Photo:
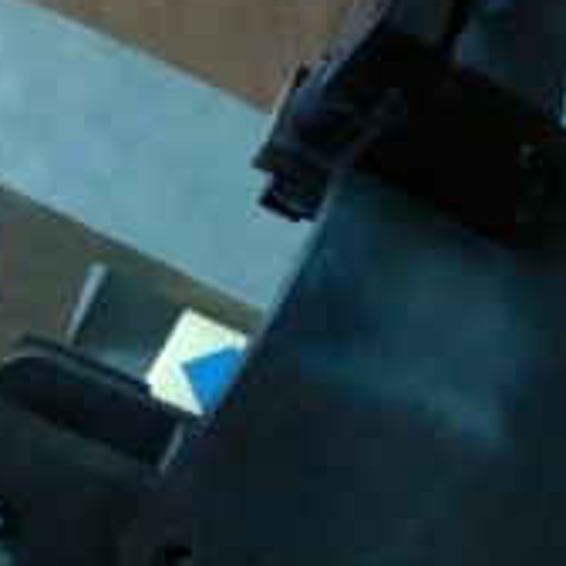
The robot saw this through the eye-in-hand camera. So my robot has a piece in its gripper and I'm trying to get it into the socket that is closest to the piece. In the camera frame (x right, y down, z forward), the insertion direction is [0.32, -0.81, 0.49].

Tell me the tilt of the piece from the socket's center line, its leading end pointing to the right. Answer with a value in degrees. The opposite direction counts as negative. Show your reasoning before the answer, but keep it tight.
Leading end at x=256, y=391
10 mm back along its center line: x=243, y=428
If it were straight, that would be at x=243, y=428
The difference has a component of 0.3 px to the right
At about 4.27 px/mm, that's 0.3 / 4.27 = 0.1 mm
Its tail end leans asin(0.1 / 10) = 1° that way, so its leading end points to the left
=> -1
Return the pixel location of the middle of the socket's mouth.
x=171, y=356
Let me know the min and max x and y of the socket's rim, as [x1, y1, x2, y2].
[63, 260, 305, 429]
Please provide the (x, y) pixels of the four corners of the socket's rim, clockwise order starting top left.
x=92, y=260, x=305, y=364, x=232, y=429, x=63, y=349
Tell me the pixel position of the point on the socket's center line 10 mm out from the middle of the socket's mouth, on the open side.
x=156, y=391
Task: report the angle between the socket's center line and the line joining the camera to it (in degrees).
65°
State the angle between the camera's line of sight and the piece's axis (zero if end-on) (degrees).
66°
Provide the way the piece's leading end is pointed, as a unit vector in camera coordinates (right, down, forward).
[0.32, -0.83, 0.46]
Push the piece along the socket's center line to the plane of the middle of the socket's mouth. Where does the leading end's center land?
x=258, y=387
